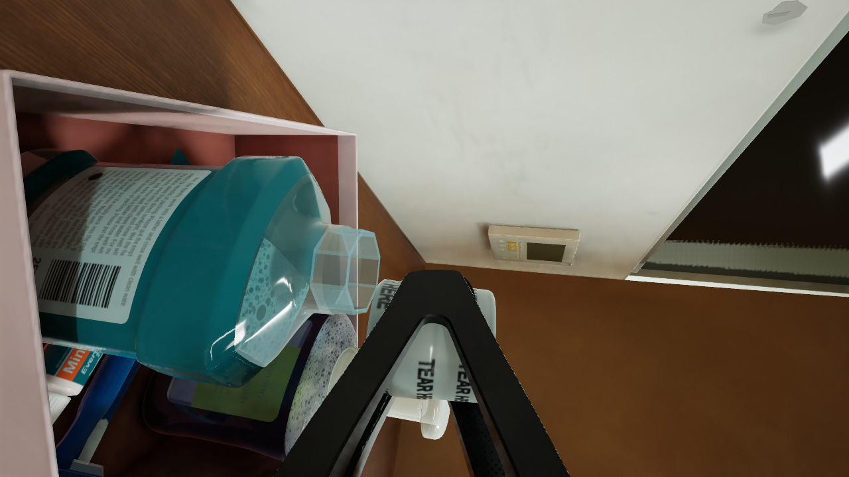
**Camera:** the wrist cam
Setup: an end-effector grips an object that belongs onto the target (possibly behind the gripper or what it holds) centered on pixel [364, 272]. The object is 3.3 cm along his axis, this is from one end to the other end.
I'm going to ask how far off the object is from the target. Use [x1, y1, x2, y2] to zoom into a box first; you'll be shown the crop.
[170, 90, 520, 440]
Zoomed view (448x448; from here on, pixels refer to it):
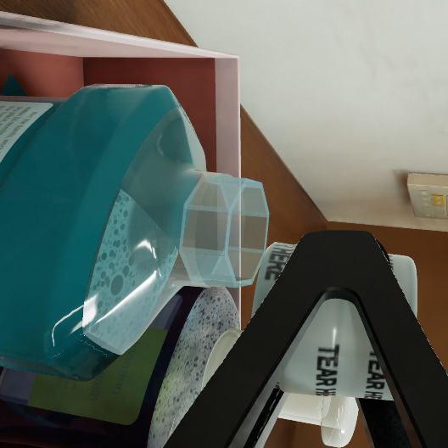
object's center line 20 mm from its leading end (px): [351, 321]
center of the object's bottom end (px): [262, 312]
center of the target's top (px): [249, 233]
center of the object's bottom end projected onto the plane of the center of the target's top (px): [236, 308]
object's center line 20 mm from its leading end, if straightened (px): [350, 323]
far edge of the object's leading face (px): [272, 309]
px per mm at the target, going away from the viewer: 1.6
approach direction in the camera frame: [-0.96, -0.07, 0.25]
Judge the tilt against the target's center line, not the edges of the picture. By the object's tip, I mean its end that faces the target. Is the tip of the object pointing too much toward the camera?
Yes
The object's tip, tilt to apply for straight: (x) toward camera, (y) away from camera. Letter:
y
